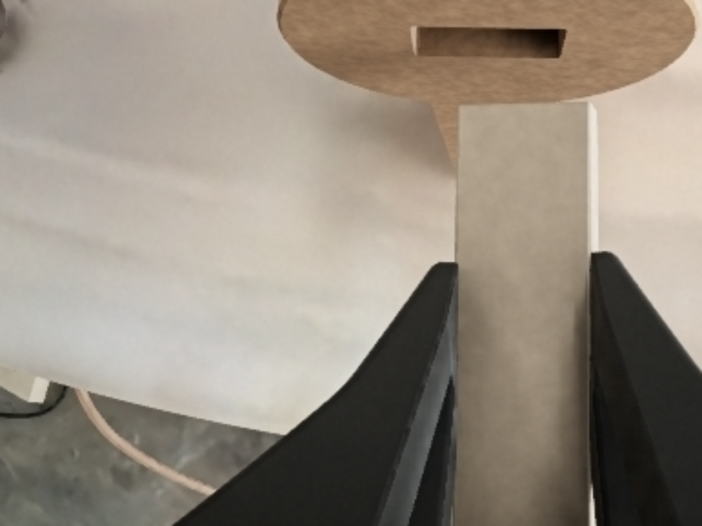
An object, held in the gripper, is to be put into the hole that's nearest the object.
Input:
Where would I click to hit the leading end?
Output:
(528, 107)
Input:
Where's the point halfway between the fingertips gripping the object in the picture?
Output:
(523, 292)
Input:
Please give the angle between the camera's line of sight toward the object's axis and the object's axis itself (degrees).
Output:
79.7°
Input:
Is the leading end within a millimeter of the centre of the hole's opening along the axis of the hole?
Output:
No
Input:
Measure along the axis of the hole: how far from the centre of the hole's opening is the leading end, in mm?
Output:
9 mm
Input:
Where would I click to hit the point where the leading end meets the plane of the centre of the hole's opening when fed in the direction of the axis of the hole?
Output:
(527, 48)
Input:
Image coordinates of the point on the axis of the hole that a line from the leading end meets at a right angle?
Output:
(487, 103)
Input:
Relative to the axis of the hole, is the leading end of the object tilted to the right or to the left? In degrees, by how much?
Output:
Right, 0.8°
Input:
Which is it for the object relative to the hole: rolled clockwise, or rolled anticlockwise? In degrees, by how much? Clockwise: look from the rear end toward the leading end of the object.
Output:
Anticlockwise, 14.2°
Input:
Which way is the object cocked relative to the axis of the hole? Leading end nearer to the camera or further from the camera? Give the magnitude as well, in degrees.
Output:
Nearer, 7.3°
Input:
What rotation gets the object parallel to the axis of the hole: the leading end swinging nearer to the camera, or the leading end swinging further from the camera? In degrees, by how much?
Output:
Further, 7.3°
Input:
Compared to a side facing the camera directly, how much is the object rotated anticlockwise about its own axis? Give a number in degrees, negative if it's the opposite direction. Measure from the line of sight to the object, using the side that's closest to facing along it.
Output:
+10.9
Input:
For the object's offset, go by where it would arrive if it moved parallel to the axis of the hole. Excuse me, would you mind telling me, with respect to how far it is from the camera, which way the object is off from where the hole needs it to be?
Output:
Too far from the camera
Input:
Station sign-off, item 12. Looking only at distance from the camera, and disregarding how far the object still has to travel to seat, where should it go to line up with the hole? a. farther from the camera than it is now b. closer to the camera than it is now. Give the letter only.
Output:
b
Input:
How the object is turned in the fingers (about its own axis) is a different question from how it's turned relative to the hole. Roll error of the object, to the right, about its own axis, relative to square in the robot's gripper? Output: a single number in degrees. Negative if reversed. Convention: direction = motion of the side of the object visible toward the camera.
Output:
-11.1
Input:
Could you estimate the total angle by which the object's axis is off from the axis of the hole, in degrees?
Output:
7.3°
